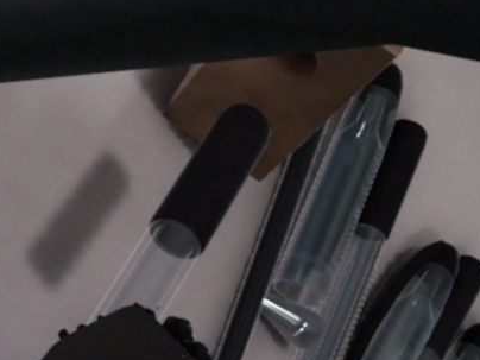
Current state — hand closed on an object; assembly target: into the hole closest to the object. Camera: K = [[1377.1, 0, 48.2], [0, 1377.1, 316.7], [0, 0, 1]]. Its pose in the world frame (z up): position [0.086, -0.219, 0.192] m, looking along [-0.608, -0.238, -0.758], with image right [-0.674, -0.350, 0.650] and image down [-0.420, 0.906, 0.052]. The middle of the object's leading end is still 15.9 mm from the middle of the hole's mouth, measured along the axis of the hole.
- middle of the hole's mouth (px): (289, 55)
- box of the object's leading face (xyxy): [223, 99, 273, 142]
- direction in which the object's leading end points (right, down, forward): [0.47, -0.72, 0.51]
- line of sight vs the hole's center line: 54°
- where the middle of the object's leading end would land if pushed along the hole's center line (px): (288, 53)

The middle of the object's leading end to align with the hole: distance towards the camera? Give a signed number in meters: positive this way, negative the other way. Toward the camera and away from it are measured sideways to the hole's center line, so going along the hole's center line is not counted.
0.000

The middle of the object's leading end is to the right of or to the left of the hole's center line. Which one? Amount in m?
0.000 m

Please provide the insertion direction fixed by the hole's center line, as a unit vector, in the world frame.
[-0.23, -0.97, 0.00]

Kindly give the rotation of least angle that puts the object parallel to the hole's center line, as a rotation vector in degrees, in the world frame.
[-6, 1, 6]

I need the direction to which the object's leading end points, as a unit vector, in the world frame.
[-0.33, -0.94, -0.11]

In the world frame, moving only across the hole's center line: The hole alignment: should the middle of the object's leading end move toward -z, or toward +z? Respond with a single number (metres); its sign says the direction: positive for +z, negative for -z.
0.000

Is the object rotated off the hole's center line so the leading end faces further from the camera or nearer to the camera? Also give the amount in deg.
further, 9°
